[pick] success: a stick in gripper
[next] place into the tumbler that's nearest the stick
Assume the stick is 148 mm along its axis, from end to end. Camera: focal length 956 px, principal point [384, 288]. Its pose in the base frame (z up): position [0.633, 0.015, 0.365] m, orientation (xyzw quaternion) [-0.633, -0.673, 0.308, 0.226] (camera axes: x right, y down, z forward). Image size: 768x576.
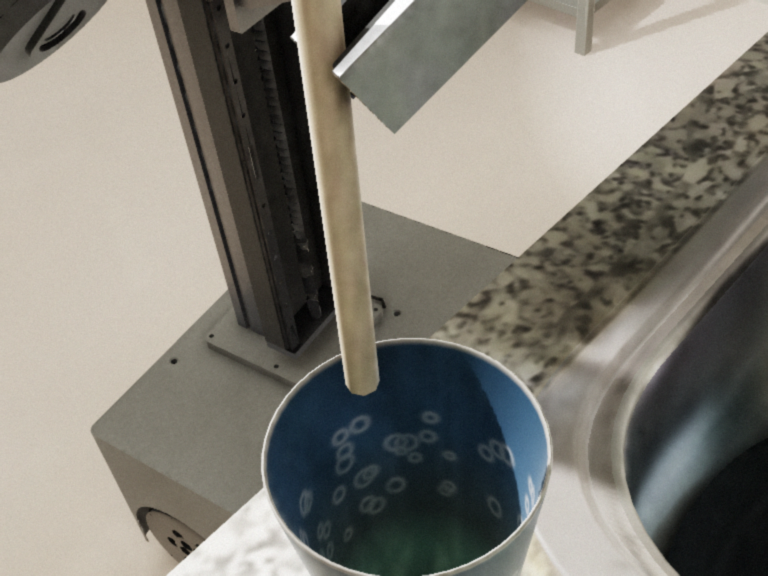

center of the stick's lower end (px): [362, 382]
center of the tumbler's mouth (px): [405, 446]
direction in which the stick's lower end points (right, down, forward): [0.06, 0.70, 0.71]
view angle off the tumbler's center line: 35°
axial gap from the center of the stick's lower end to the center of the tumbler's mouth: 5.3 mm
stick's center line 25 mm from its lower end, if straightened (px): [354, 330]
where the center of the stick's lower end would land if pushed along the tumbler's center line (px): [364, 392]

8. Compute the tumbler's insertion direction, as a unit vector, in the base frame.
[0.00, 0.00, -1.00]

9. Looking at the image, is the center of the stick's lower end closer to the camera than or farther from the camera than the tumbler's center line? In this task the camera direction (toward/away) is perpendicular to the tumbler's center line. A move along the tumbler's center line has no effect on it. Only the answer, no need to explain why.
farther

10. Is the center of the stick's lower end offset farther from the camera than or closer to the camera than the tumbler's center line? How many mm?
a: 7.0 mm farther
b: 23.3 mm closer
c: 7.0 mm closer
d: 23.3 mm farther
d

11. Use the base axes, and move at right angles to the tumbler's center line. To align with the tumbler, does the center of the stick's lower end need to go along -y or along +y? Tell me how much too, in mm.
15.2 mm +y

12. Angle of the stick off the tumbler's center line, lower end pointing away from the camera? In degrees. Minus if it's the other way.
0

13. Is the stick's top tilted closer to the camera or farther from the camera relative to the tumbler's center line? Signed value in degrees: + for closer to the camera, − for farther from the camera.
0

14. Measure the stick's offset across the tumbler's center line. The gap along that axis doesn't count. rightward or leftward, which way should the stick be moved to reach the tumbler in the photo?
rightward

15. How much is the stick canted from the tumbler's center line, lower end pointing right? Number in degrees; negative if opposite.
-1

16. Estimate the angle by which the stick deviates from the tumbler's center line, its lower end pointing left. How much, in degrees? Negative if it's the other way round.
1

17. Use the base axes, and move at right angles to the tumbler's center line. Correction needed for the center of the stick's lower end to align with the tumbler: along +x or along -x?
+x
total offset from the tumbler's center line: 25.6 mm
